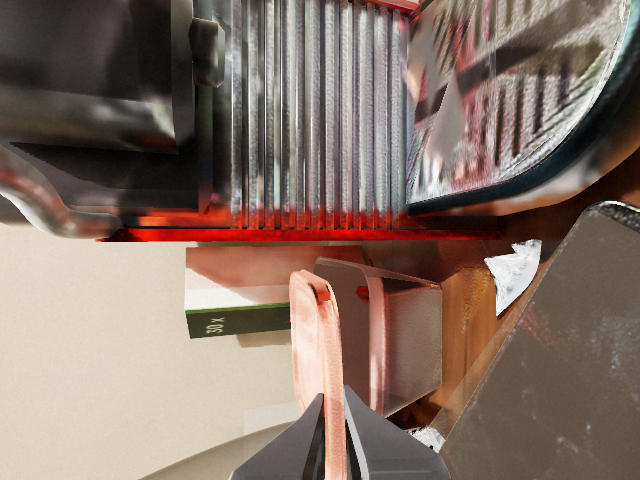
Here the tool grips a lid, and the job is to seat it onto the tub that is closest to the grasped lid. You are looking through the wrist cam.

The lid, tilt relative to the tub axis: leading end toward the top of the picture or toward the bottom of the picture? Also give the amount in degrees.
0 degrees
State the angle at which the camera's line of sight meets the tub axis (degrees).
69 degrees
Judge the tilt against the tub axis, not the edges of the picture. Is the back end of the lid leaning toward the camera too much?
No
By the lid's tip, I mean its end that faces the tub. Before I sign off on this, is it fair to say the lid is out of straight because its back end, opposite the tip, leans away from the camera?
Yes
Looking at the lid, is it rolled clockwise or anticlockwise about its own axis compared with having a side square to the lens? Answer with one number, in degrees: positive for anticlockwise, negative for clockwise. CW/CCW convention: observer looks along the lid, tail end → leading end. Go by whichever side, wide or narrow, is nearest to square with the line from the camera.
-21
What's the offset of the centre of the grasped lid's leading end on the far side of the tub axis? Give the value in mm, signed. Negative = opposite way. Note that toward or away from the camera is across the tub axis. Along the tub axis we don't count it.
-8.6
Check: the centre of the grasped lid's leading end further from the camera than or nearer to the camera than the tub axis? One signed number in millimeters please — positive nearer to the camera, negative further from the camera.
+8.6
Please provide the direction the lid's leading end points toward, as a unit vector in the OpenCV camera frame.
[0.97, -0.05, 0.23]
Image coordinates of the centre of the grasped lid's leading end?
[317, 357]
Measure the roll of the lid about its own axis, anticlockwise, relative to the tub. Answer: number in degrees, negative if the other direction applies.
+1
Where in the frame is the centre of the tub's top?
[335, 330]
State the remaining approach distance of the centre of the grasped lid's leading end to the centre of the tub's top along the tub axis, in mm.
17.5 mm
